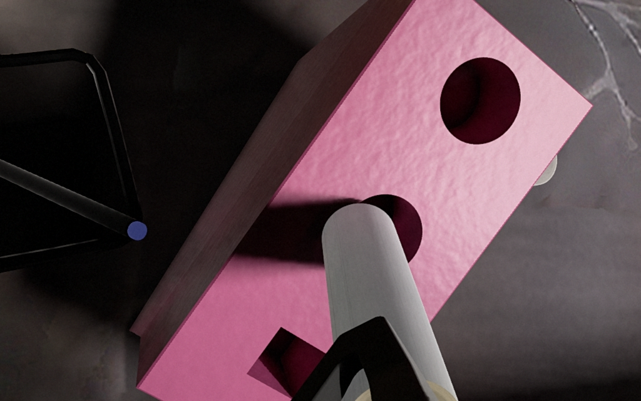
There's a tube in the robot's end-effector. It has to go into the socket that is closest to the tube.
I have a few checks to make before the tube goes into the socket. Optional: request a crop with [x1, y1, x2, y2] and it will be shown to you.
[210, 100, 440, 330]
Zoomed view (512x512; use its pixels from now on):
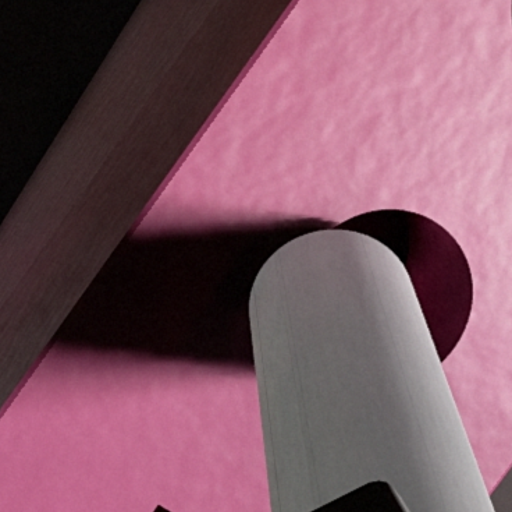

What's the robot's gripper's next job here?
Tilt the tube's tail end 9° to the right and 7° toward the top of the picture, pivoting on its leading end. Move the tube 0.0107 m to the right. Then push it straight in.
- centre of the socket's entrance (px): (383, 301)
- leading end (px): (331, 306)
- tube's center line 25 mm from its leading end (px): (346, 371)
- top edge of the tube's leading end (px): (333, 229)
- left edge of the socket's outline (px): (291, 307)
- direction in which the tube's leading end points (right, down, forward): [-0.04, -0.36, 0.93]
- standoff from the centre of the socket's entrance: 0.0040 m
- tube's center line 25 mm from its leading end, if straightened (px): (372, 353)
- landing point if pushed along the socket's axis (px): (325, 299)
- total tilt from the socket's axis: 12°
